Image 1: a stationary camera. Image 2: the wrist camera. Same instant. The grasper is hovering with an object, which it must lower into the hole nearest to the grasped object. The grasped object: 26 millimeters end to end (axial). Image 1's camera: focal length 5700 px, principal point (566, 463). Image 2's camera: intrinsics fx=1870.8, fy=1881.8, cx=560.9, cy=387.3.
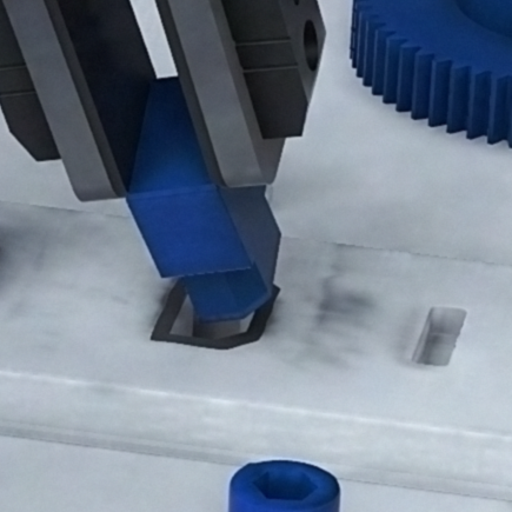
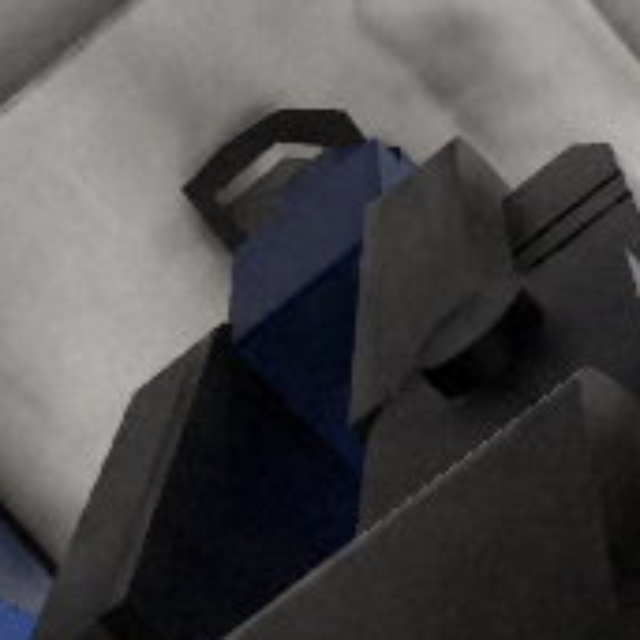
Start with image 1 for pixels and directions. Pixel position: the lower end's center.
(243, 269)

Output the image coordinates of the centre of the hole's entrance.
(218, 307)

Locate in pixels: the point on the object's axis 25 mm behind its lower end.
(183, 134)

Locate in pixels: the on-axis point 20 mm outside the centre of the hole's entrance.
(224, 166)

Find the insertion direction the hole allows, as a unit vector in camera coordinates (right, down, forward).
[-0.07, 0.88, 0.46]

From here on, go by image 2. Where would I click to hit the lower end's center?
(402, 240)

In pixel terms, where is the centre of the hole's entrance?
(341, 247)

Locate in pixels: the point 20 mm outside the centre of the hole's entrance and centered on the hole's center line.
(333, 225)

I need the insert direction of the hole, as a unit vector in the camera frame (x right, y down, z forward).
[-0.09, 0.00, 1.00]

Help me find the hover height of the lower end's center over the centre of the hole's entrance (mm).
7 mm

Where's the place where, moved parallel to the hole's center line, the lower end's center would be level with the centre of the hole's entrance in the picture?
(402, 247)

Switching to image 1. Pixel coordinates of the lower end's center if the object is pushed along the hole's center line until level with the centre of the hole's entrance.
(240, 320)

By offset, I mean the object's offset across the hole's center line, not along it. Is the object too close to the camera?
Yes.

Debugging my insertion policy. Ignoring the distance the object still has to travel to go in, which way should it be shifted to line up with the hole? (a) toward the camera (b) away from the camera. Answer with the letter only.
b

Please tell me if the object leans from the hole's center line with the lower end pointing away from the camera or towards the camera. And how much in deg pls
Away, 20°

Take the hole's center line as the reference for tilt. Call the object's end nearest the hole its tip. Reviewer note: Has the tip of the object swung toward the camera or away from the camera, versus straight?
The tip has swung 20° away from the camera.

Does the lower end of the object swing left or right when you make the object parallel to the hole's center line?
Left
